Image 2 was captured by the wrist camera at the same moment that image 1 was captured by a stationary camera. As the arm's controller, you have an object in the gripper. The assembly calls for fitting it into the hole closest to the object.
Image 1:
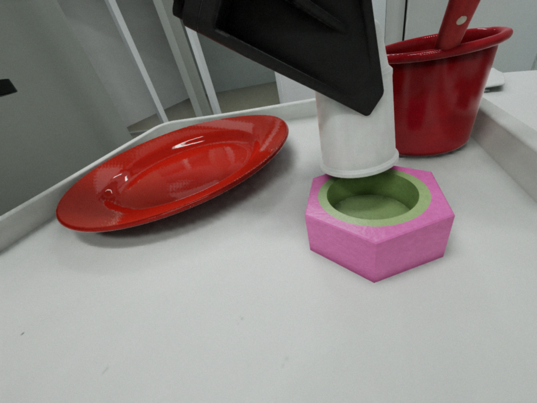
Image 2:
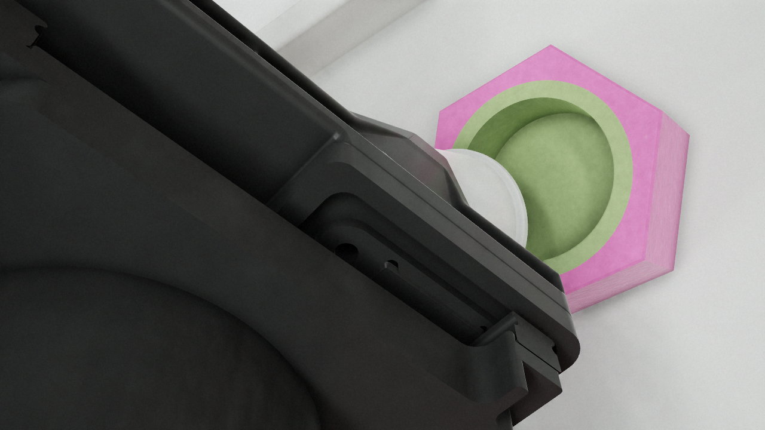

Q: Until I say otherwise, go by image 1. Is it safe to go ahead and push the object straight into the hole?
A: Not yet. Tilt the object's tail end 4 degrees right, pivoting on its leading end. Shift the object 7.0 mm right and 23.7 mm to the near side. Then push it straight in.
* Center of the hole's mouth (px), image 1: (369, 192)
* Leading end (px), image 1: (357, 160)
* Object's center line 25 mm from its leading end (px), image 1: (354, 120)
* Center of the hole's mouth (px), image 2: (532, 178)
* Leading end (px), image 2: (454, 229)
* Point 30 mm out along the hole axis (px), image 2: (482, 156)
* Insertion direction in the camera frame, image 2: [0.56, 0.15, 0.81]
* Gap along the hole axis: 8.0 mm
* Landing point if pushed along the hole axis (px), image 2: (468, 233)
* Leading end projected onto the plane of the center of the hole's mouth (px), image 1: (357, 171)
